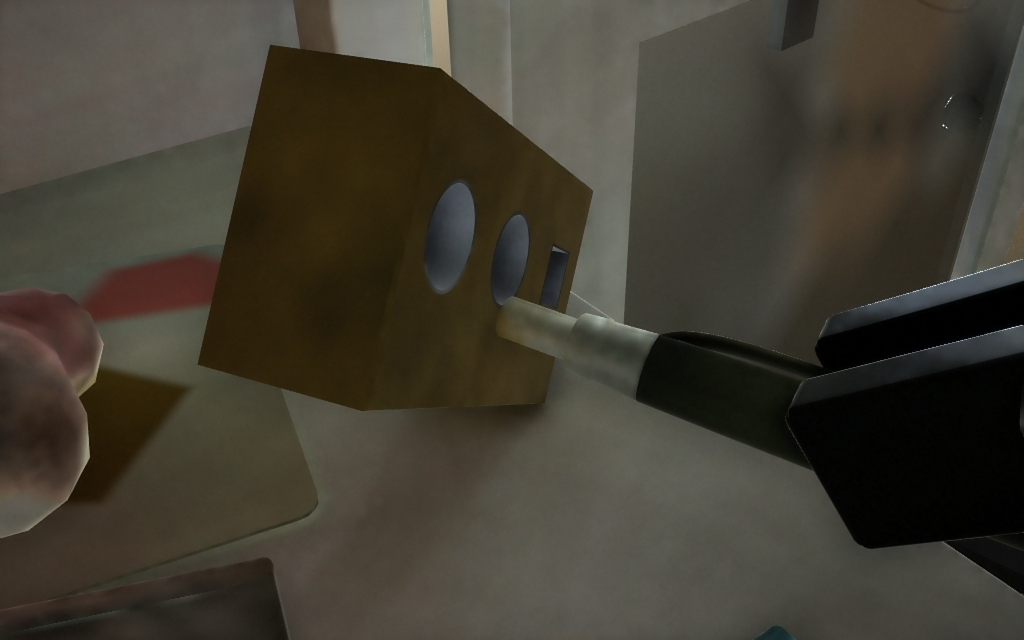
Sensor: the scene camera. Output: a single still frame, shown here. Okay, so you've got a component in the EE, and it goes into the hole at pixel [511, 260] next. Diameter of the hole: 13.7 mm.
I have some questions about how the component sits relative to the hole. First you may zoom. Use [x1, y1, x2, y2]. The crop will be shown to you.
[440, 110, 770, 440]
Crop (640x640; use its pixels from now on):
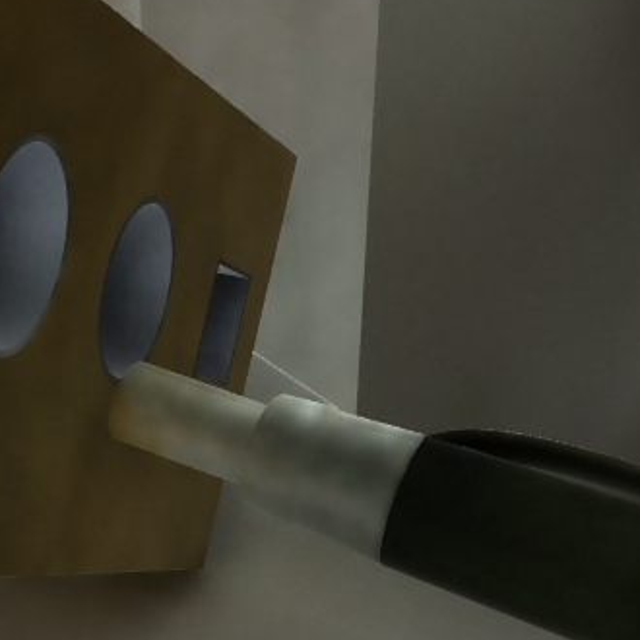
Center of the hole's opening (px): (137, 291)
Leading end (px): (124, 398)
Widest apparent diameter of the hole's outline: 178 px
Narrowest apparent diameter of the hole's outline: 62 px
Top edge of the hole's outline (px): (156, 203)
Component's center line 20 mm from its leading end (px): (375, 489)
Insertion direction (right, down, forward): [-0.92, -0.21, 0.34]
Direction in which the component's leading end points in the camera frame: [-0.89, -0.32, 0.32]
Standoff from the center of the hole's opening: 2.3 mm
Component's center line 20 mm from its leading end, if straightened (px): (383, 457)
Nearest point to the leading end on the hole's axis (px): (165, 297)
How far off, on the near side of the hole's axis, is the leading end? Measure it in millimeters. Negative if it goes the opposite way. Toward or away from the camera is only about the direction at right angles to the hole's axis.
4.0
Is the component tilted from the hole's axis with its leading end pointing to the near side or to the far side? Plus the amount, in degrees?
Near side, 0.8°
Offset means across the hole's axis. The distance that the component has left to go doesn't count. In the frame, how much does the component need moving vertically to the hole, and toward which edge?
8.1 mm, toward the top edge
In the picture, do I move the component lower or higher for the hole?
Move it higher in the picture.
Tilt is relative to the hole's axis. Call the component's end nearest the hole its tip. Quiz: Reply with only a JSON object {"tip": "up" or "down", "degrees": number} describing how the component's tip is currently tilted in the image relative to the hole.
{"tip": "up", "degrees": 6.6}
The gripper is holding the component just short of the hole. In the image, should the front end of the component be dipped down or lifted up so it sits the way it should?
down
